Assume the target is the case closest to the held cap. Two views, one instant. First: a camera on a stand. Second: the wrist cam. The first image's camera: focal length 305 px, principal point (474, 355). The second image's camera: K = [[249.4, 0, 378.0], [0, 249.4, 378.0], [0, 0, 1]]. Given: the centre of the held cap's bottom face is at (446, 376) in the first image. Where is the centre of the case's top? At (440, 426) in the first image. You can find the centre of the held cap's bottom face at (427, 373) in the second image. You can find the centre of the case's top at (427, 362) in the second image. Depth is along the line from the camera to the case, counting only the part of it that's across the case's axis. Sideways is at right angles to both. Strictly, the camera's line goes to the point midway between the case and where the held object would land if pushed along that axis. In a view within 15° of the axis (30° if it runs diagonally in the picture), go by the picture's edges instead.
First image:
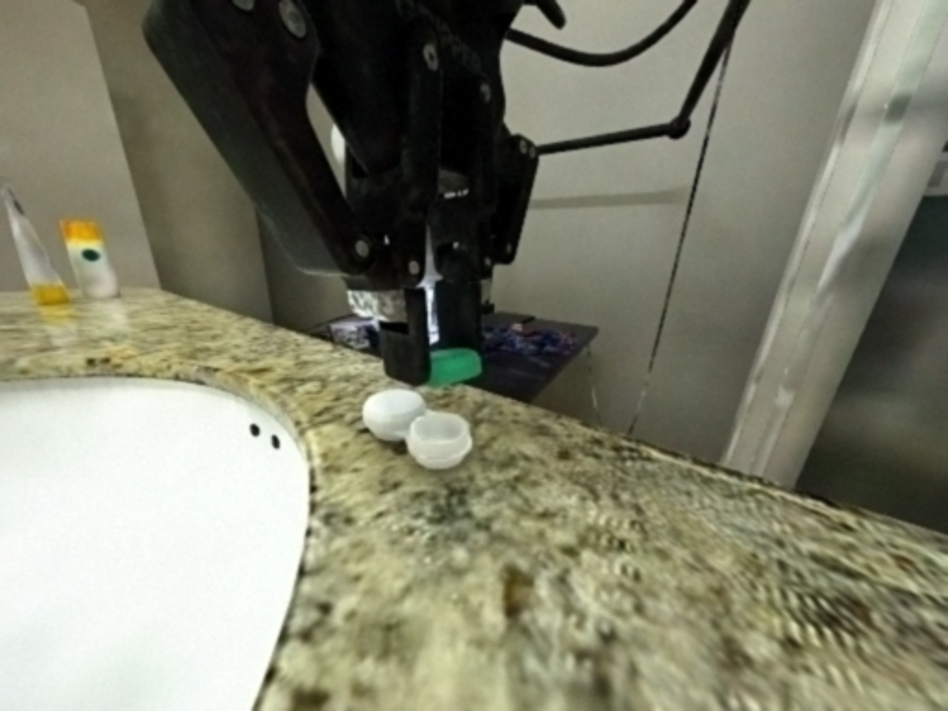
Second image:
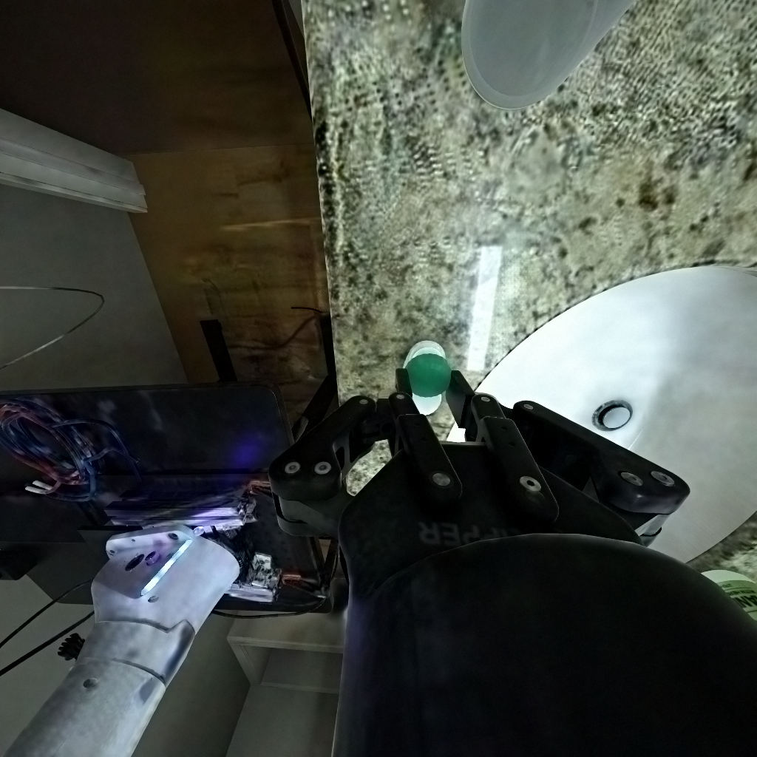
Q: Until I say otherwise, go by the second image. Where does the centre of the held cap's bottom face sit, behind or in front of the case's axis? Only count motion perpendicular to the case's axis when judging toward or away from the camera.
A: In front

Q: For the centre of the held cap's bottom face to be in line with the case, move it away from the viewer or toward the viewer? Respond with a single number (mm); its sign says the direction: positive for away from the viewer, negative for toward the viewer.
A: 2

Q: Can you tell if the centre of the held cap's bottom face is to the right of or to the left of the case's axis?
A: Left

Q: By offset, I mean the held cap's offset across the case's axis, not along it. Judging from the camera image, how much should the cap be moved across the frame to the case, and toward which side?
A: 2 mm toward the right

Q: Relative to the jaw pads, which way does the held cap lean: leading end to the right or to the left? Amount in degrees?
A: Right, 3°

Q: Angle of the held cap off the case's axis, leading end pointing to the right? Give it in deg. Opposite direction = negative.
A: 6

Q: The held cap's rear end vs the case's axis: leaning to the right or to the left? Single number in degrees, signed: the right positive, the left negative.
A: -6

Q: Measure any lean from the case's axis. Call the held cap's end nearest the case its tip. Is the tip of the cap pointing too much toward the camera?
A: Yes

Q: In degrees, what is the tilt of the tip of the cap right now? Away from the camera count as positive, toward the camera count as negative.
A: -13°
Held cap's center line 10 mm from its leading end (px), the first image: (442, 353)
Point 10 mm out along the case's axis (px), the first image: (440, 406)
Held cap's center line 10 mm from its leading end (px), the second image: (428, 382)
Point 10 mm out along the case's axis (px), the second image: (429, 366)
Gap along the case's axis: 24 mm
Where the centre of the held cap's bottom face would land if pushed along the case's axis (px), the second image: (423, 361)
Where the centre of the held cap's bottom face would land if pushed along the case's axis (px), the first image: (445, 424)
